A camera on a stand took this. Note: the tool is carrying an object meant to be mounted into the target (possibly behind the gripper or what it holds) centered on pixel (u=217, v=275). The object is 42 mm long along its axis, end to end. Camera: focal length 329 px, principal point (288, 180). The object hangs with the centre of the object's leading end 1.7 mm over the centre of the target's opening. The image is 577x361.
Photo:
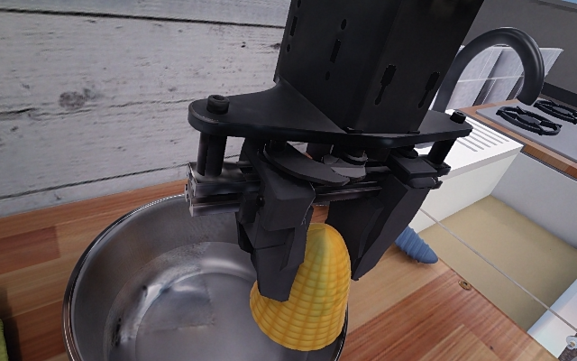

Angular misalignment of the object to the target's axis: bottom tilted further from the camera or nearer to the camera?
Nearer
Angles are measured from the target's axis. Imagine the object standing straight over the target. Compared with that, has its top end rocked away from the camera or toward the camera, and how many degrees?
Away from the camera, 4 degrees.
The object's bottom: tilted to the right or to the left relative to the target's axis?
Left
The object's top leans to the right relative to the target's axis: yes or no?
Yes
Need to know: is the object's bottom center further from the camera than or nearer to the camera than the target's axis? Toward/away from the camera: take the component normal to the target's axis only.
Nearer
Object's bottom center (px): (297, 303)
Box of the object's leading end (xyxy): [250, 266, 344, 350]
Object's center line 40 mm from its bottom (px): (324, 232)
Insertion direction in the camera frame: [-0.18, 0.80, 0.58]
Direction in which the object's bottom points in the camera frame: [-0.23, 0.83, 0.51]
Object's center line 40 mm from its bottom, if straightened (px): (319, 237)
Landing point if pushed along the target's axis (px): (296, 306)
